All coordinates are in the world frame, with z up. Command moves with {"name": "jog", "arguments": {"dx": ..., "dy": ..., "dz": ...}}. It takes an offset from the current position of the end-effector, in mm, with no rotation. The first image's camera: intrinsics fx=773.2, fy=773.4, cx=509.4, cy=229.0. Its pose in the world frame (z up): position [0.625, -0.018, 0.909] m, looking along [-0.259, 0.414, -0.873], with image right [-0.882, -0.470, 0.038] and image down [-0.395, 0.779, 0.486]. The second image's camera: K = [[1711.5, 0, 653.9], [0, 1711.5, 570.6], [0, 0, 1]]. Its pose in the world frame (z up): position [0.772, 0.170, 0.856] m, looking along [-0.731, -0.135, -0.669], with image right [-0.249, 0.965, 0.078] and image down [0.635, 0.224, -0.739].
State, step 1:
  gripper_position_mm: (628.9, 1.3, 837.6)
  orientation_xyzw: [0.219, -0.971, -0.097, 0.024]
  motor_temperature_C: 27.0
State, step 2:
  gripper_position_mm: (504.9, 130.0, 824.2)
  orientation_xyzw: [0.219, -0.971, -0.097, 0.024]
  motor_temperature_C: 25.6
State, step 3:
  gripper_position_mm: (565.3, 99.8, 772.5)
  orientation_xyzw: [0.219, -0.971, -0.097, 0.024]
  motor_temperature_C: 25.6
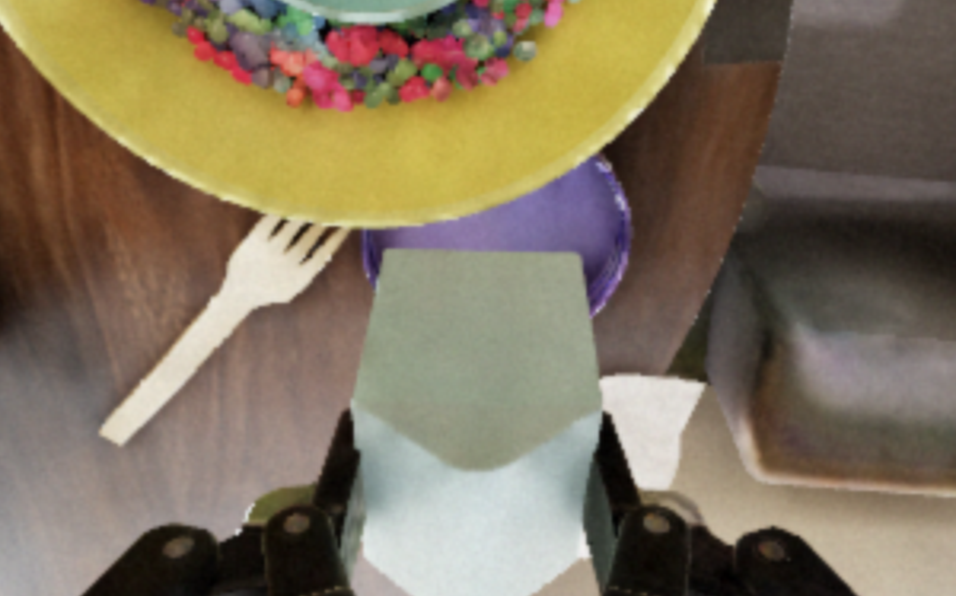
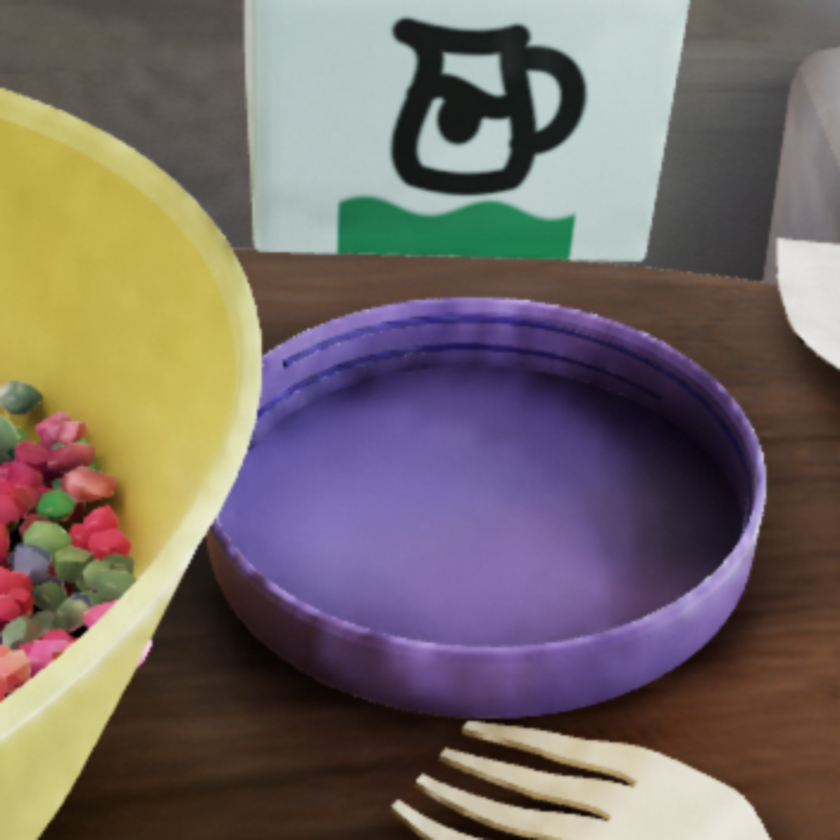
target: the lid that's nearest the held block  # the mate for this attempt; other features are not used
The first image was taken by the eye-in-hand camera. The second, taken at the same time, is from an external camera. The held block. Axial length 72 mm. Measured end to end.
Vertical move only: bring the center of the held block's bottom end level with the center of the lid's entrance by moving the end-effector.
{"name": "jog", "arguments": {"dx": 0.0, "dy": 0.0, "dz": -57.9}}
